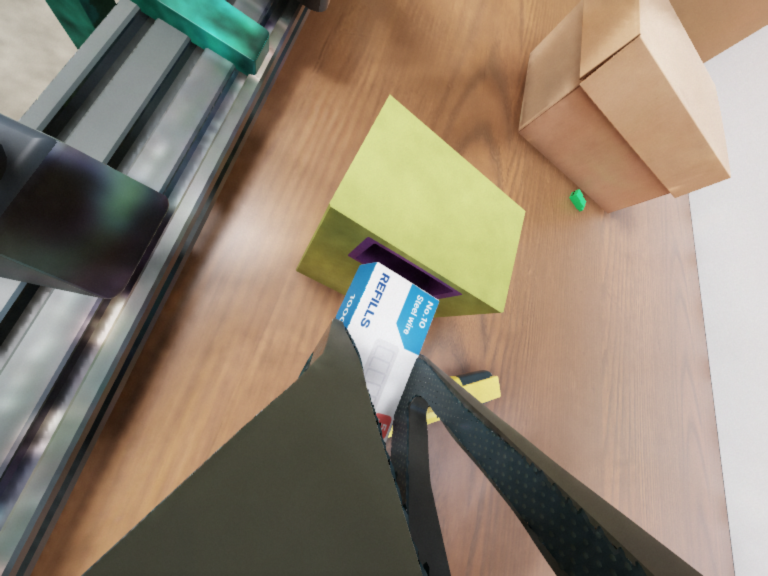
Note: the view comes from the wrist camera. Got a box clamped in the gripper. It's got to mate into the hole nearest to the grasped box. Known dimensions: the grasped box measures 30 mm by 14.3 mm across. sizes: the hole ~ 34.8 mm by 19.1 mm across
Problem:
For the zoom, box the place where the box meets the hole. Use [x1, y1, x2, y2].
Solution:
[290, 230, 480, 420]
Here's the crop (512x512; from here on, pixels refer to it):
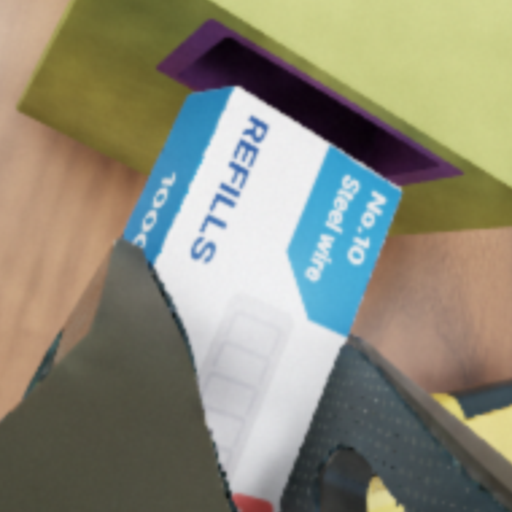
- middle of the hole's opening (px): (305, 119)
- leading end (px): (297, 141)
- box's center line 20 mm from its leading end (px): (240, 276)
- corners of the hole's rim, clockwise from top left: (176, 75), (228, 34), (444, 165), (362, 181)
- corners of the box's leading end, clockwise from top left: (187, 92), (237, 83), (406, 190), (343, 185)
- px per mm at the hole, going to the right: 7.1
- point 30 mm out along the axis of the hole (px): (227, 324)
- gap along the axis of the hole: 3.7 mm
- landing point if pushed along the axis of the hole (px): (306, 118)
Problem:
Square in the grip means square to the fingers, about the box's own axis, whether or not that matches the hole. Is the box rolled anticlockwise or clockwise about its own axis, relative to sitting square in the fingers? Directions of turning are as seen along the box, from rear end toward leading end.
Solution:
clockwise
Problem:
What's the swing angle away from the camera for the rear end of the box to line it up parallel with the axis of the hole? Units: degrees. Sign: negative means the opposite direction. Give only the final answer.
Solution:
-6
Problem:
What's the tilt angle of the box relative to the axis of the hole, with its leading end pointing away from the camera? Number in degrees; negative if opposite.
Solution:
-6
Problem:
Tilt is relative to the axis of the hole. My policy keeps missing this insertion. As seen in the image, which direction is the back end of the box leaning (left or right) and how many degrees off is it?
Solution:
Left, 2 degrees
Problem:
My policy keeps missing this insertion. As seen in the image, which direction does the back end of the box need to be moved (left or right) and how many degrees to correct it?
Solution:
Right, 2 degrees
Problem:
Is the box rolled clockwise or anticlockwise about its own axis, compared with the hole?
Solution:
clockwise
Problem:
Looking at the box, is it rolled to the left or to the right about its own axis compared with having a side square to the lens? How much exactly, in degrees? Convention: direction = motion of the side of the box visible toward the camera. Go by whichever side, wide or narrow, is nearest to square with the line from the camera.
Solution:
31 degrees right
